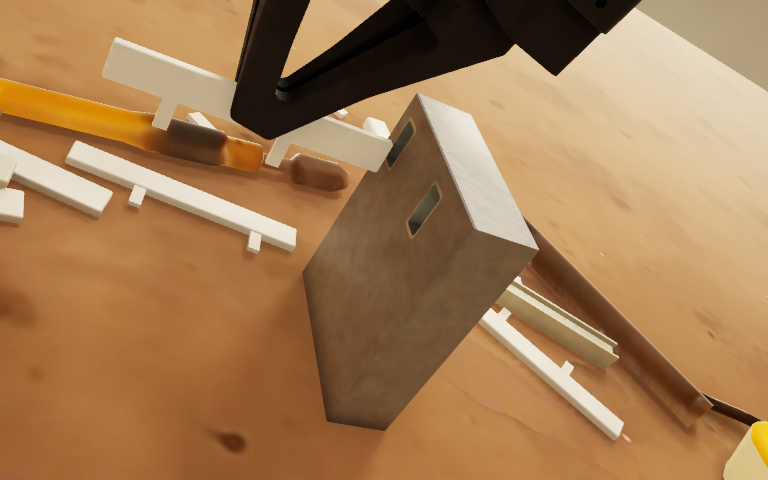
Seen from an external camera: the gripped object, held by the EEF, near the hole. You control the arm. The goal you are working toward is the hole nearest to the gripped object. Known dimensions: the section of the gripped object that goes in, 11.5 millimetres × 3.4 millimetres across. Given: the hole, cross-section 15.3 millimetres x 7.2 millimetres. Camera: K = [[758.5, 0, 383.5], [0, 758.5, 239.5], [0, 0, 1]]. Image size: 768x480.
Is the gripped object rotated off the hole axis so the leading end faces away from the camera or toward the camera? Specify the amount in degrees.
Toward, 1°

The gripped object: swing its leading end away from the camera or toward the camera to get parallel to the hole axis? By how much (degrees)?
Away, 1°

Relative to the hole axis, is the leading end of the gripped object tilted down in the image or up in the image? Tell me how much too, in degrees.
0°

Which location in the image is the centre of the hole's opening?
(399, 144)

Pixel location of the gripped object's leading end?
(384, 156)

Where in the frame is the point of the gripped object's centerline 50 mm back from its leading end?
(235, 102)

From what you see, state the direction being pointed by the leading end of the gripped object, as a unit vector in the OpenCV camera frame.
[0.86, 0.26, 0.44]

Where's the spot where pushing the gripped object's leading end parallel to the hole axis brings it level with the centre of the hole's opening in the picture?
(393, 160)

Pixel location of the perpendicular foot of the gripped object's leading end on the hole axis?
(390, 141)

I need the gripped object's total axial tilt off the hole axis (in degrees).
1°
